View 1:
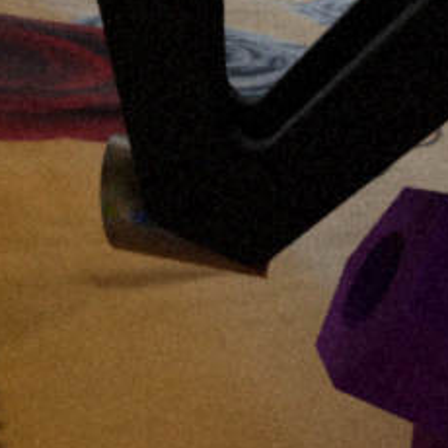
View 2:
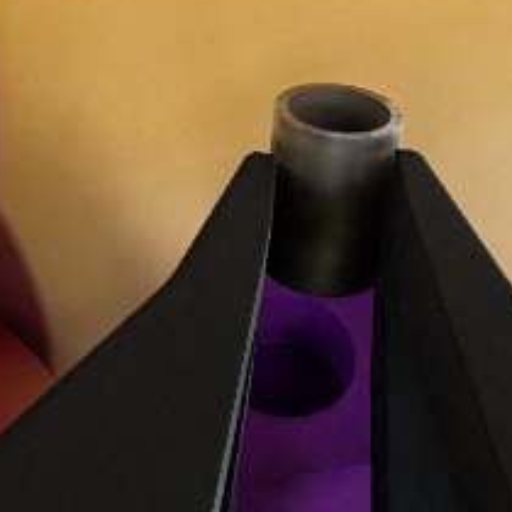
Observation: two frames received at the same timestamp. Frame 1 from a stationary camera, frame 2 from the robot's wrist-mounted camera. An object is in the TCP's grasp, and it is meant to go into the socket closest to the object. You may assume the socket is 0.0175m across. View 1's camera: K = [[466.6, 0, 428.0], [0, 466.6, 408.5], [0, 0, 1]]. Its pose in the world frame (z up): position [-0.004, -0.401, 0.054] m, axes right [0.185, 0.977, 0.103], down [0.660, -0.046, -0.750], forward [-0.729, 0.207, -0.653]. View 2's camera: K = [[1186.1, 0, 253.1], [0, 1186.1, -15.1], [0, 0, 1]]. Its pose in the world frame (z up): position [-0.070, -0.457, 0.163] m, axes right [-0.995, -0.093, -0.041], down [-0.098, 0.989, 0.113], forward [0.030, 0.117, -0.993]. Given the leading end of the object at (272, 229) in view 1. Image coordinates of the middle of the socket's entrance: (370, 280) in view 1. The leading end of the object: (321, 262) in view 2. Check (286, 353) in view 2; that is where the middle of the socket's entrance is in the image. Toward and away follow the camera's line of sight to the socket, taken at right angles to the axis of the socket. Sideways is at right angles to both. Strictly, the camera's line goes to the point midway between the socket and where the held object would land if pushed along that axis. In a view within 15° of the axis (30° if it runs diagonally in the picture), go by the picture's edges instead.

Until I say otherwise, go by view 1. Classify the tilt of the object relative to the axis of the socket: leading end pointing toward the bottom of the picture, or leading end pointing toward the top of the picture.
Up
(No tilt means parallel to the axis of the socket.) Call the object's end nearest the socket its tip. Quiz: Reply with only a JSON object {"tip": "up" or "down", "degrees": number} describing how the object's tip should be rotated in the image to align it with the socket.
{"tip": "down", "degrees": 19.1}
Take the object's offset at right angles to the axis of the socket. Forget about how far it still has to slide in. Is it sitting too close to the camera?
No
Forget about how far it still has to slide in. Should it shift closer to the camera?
Yes
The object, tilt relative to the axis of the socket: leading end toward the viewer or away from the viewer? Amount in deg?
Toward, 7.2°
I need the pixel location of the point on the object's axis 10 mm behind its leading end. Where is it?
(199, 212)
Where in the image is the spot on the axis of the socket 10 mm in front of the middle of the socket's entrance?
(315, 246)
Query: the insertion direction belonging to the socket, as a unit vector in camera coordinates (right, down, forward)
[0.77, 0.36, 0.52]
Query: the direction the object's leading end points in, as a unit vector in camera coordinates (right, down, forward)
[0.93, 0.11, 0.34]
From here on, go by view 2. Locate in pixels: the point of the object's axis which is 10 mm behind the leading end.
(329, 187)
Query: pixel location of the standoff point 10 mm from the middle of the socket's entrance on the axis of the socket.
(292, 305)
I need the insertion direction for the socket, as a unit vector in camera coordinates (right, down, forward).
[-0.06, 0.77, 0.63]
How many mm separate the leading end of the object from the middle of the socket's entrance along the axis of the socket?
16.0 mm
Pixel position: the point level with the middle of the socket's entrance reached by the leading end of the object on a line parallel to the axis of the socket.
(309, 340)
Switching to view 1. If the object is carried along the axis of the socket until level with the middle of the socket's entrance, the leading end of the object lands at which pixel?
(361, 282)
